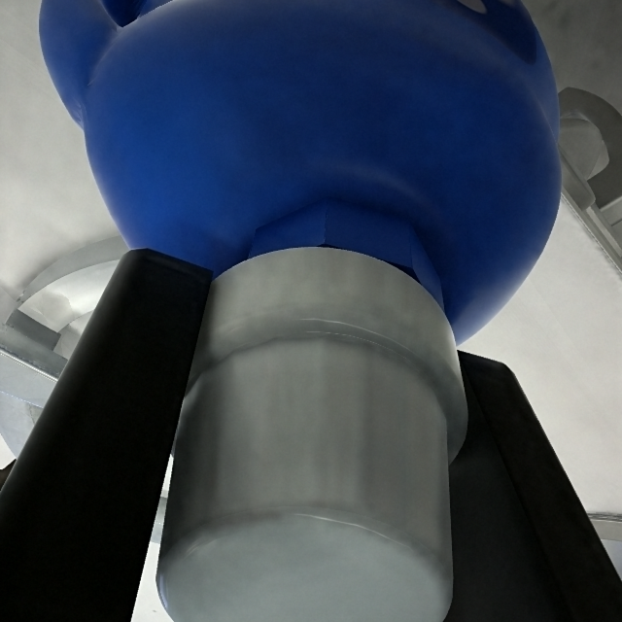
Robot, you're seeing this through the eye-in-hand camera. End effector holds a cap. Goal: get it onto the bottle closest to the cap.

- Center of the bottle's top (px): (335, 338)
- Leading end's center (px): (315, 361)
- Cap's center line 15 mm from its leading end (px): (307, 496)
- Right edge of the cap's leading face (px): (454, 368)
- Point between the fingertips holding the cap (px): (293, 391)
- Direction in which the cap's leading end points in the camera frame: [0.05, -0.60, 0.80]
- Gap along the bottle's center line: 1 mm
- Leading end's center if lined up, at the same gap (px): (335, 344)
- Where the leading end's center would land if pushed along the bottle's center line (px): (316, 355)
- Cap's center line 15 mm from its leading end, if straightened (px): (306, 496)
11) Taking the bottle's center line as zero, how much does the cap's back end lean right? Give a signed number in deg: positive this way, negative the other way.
0
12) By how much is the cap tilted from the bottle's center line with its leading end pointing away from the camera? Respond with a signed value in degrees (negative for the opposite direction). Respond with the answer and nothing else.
0
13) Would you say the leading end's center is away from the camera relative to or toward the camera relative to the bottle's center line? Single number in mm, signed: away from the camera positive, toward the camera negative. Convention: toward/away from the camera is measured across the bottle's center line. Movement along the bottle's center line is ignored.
+2
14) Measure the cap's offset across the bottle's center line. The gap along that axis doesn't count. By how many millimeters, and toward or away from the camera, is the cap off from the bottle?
2 mm away from the camera.
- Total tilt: 1°
